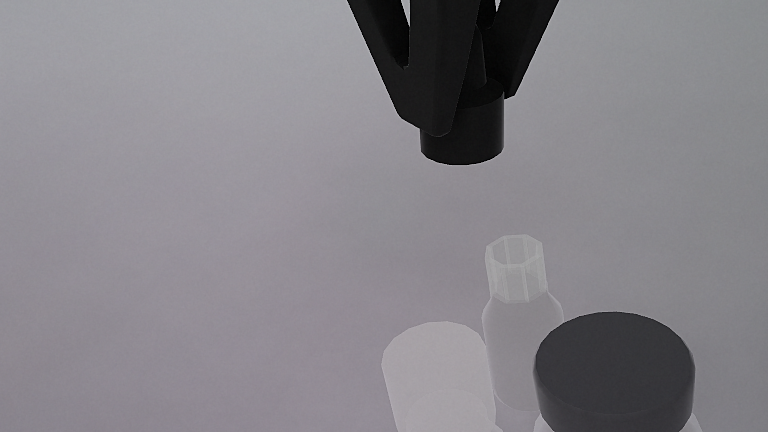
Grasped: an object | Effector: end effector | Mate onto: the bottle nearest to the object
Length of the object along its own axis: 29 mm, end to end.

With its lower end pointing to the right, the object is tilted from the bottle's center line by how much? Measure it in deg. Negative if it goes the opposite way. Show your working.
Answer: Lower end at (462, 146)
10 mm back along its center line: (460, 104)
If it were straight, that would be at (455, 104)
The difference has a component of 4.7 px to the right
At about 4.71 px/mm, that's 4.7 / 4.71 = 1.0 mm
Its top leans asin(1.0 / 10) = 6° that way, so its lower end points to the left
Answer: -6
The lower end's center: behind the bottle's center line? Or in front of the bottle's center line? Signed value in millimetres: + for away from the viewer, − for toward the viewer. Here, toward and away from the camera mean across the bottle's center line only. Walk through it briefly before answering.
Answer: Lower end at (462, 146), bottle at (513, 250)
Gap along the axis ≈ 29.0 mm
Pushed straight on, it lands at (478, 253)
Its miss has a component of 1.4 px away from the viewer
Scale that way ≈ 2.42 px/mm
Offset = 1.4 / 2.42 = 0.6 mm
Answer: 0.6
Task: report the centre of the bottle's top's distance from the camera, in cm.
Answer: 20.6 cm
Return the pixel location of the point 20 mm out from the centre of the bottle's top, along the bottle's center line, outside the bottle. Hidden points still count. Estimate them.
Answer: (503, 177)
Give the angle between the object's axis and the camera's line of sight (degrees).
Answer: 63°
